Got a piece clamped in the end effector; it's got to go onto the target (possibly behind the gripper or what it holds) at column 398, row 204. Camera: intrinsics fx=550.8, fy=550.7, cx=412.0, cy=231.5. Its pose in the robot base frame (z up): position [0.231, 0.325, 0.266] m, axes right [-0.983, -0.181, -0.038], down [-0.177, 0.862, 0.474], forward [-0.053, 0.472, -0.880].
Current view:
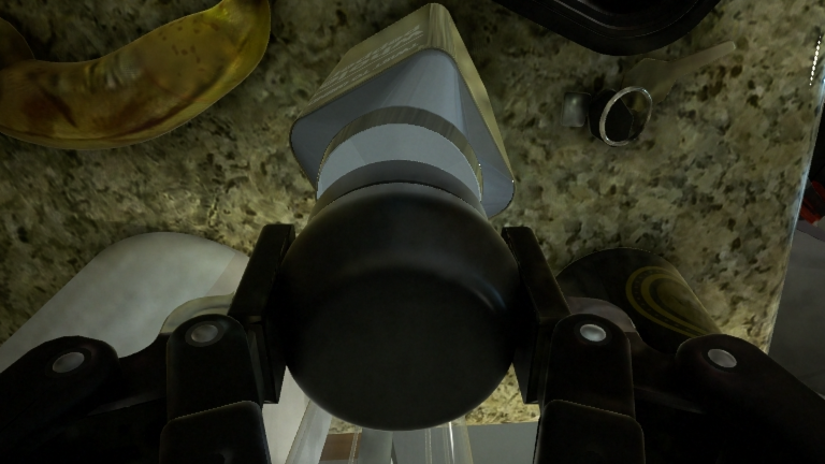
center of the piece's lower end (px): (398, 245)
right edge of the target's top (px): (481, 215)
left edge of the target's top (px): (314, 193)
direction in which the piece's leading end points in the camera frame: [-0.04, -0.48, 0.88]
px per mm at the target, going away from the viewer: 3.6
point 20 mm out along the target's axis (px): (392, 243)
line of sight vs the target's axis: 25.7°
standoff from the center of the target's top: 2.5 mm
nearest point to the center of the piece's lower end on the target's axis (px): (397, 208)
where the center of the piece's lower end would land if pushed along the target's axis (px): (398, 240)
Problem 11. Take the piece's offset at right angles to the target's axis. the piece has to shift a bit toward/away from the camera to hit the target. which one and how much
toward, 10.2 mm
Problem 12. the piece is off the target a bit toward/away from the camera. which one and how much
away, 10.2 mm
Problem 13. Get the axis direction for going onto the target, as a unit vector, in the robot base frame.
[0.00, 0.00, -1.00]
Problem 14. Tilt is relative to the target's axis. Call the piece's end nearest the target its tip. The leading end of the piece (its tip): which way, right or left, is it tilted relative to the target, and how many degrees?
Left, 4.3°
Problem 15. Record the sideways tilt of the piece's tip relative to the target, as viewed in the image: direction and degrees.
Left, 4.3°
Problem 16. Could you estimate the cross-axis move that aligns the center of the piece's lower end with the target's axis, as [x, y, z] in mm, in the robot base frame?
[2.0, -10.2, 0.0]
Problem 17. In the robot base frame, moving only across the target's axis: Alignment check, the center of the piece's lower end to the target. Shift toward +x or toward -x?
+x
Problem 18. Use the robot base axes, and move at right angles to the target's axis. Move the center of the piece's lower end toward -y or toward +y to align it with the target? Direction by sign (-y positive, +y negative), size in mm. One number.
+10.2
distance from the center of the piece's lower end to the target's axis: 10.3 mm
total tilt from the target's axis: 4.3°
